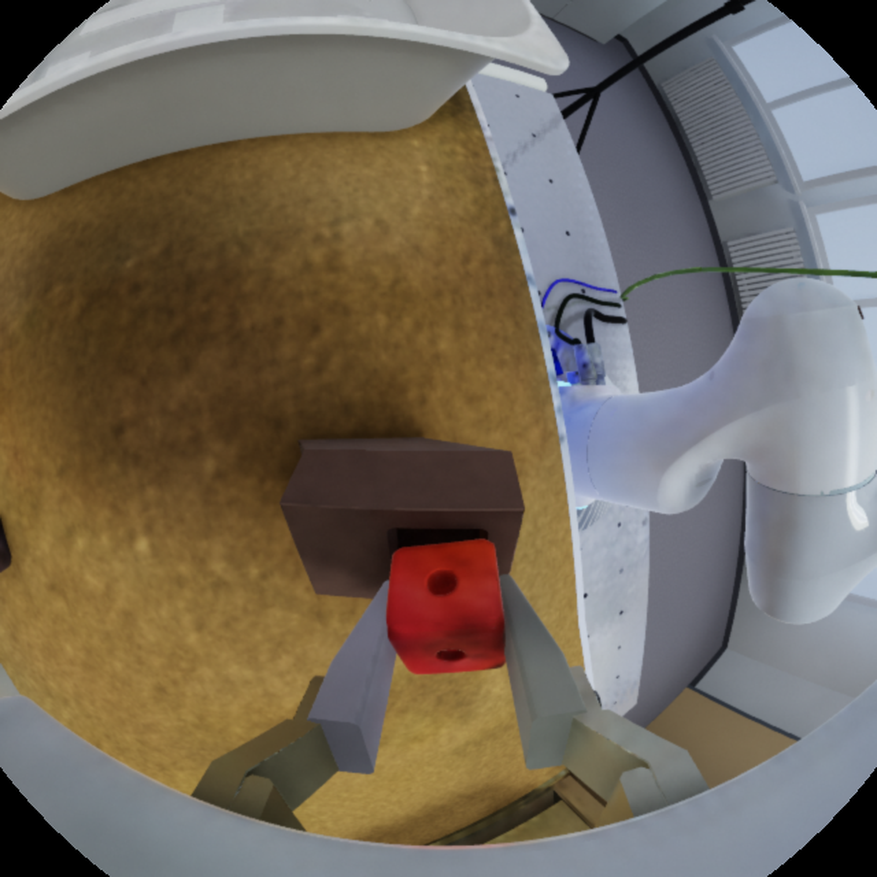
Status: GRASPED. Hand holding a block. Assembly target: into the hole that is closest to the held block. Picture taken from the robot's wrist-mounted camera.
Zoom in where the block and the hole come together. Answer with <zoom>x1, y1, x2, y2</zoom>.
<zoom>330, 490, 550, 710</zoom>
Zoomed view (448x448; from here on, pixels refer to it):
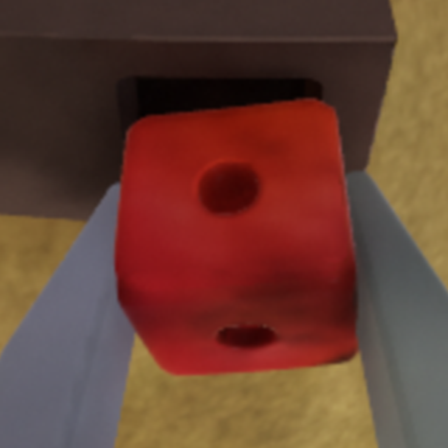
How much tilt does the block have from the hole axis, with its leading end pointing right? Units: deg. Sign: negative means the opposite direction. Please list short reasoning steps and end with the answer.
Leading end at (242,162)
30 mm back along its center line: (245,316)
If it were straight, that would be at (243,317)
The difference has a component of 2.0 px right
At about 6.68 px/mm, that's 2.0 / 6.68 = 0.3 mm
Its rear end leans asin(0.3 / 30) = 1° that way, so its leading end points left
Final answer: -1
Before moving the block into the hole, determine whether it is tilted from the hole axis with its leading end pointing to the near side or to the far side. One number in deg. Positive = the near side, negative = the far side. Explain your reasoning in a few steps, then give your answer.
Leading end at (242,162)
30 mm back along its center line: (245,316)
If it were straight, that would be at (243,317)
The difference has a component of 1.5 px to the near side
At about 2.61 px/mm, that's 1.5 / 2.61 = 0.6 mm
Its rear end leans asin(0.6 / 30) = 1° that way, so its leading end points to the far side
Final answer: -1
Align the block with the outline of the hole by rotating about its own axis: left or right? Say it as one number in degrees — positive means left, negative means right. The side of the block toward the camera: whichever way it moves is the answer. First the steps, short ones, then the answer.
Across its leading end, its midline runs from (150,170) to (337,151)
Matched to the hole, that would run from (148,161) to (336,161)
So it's rolled about 10° left
Final answer: -10
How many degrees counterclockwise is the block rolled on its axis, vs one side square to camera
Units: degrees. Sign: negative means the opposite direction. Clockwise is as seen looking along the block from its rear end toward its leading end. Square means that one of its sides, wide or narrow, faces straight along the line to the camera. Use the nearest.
8
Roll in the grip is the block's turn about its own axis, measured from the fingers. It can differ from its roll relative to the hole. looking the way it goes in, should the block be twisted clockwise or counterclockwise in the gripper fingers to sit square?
clockwise
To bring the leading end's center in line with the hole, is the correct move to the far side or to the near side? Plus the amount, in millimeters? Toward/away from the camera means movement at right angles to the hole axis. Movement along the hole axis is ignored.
far side, 0.2 mm
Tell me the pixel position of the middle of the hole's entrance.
(219,142)
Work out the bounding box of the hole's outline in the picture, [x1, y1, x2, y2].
[113, 75, 325, 194]
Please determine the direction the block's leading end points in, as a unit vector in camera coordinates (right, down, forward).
[0.00, -0.55, 0.84]
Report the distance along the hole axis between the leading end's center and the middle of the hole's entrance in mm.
4.7 mm
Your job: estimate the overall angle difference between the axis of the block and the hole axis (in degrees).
1 deg
